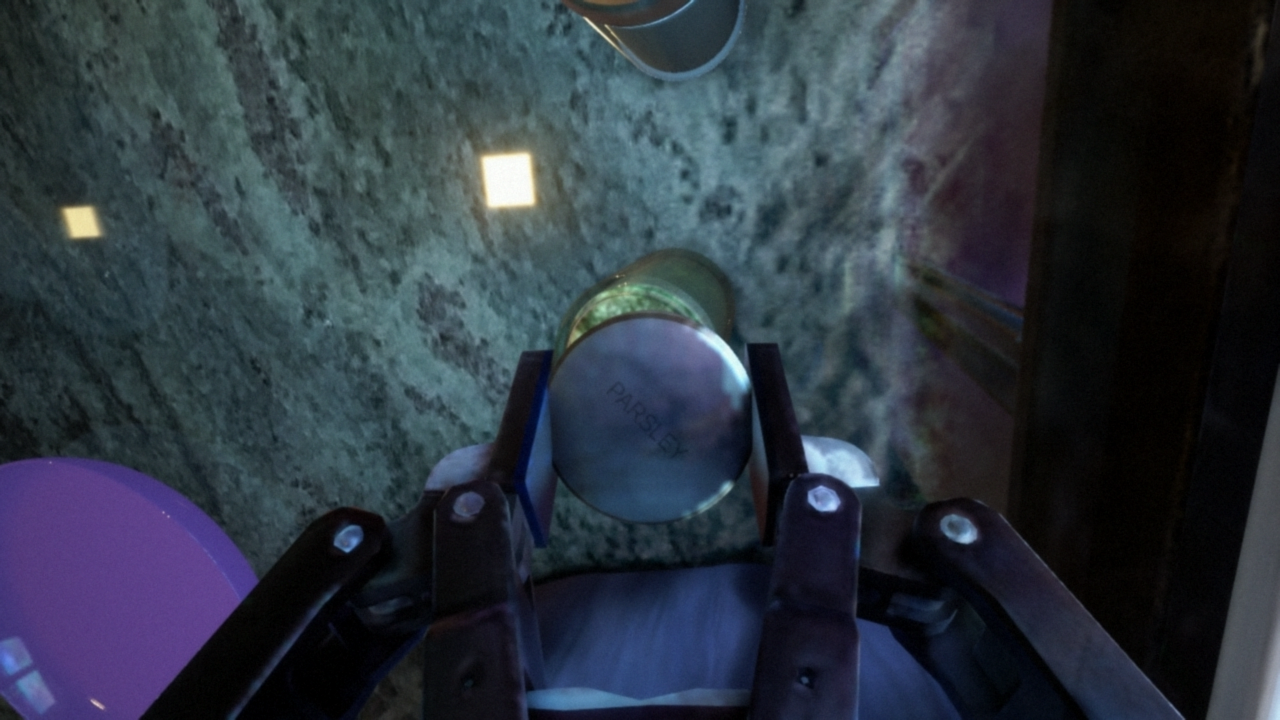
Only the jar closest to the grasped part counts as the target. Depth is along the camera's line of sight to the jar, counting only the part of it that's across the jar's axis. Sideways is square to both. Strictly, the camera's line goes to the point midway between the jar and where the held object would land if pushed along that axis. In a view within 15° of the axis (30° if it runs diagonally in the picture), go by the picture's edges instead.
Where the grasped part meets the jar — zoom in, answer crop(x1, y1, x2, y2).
crop(370, 170, 780, 580)
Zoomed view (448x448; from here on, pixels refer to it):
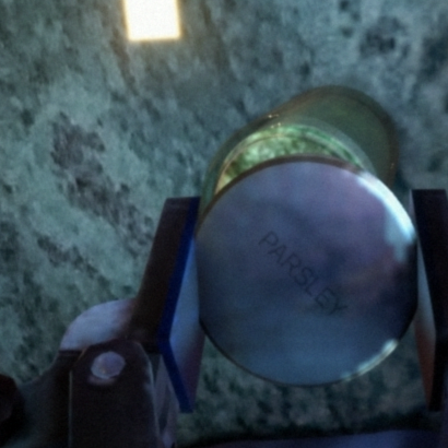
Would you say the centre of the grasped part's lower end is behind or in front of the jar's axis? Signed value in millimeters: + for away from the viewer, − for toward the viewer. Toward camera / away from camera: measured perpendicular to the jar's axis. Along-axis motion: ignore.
+1.3
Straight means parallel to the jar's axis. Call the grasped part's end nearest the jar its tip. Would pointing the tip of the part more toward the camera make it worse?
No
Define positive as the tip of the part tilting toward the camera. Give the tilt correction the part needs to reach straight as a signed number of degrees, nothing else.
12
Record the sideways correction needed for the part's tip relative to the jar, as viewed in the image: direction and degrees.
Right, 2°
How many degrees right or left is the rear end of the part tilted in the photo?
2° right.
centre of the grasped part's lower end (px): (305, 261)
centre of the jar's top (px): (285, 216)
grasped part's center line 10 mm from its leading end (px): (304, 271)
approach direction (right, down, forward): [0.19, -0.27, 0.94]
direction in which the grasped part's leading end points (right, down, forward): [0.05, -0.11, 0.99]
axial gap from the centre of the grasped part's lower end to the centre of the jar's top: 13.1 mm
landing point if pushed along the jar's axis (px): (316, 241)
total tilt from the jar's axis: 12°
